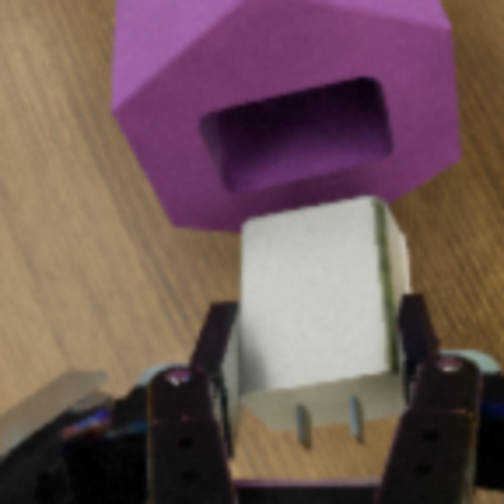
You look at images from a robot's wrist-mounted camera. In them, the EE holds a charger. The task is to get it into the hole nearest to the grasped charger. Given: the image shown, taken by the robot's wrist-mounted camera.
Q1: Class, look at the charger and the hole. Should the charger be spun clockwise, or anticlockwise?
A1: clockwise
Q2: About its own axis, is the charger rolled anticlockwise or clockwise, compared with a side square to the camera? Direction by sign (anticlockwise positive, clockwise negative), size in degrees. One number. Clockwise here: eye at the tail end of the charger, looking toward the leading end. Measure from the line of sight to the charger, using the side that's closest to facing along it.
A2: +18
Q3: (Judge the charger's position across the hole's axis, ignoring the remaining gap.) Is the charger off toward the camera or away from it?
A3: away
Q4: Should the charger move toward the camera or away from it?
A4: toward
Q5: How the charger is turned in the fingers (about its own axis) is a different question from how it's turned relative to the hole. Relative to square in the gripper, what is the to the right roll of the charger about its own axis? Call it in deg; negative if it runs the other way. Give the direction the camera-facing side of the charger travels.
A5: -17
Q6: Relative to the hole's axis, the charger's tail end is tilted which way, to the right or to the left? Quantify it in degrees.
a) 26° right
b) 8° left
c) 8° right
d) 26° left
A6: b
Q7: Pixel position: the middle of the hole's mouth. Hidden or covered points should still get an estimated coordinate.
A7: (299, 137)
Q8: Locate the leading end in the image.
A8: (324, 232)
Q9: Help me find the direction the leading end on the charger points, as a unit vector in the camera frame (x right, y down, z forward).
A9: [-0.01, -0.80, 0.59]
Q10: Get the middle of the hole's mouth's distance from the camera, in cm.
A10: 18.7 cm
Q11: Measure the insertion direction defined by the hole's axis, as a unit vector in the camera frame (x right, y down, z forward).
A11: [-0.15, -0.79, 0.59]
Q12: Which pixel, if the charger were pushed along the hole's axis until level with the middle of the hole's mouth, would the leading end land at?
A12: (320, 211)
